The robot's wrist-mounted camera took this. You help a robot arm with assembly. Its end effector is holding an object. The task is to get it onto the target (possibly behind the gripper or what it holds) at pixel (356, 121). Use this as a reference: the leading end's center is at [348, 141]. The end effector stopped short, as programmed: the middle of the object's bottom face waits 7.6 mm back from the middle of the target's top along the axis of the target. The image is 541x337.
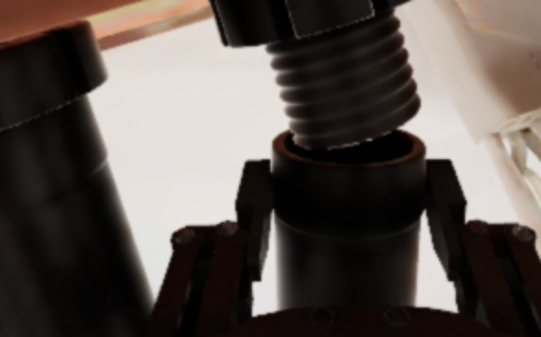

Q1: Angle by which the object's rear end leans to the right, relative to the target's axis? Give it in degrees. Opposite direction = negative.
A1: -16

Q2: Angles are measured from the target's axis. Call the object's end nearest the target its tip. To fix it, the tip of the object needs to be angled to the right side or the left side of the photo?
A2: It needs to be angled to the left side.

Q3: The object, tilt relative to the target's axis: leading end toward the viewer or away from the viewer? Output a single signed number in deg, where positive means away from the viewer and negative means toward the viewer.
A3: 1

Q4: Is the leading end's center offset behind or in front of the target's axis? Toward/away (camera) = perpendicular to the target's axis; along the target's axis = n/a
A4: behind
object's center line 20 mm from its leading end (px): [347, 209]
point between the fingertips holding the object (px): [348, 186]
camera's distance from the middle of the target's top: 17.0 cm
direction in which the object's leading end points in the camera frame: [0.01, -0.99, -0.16]
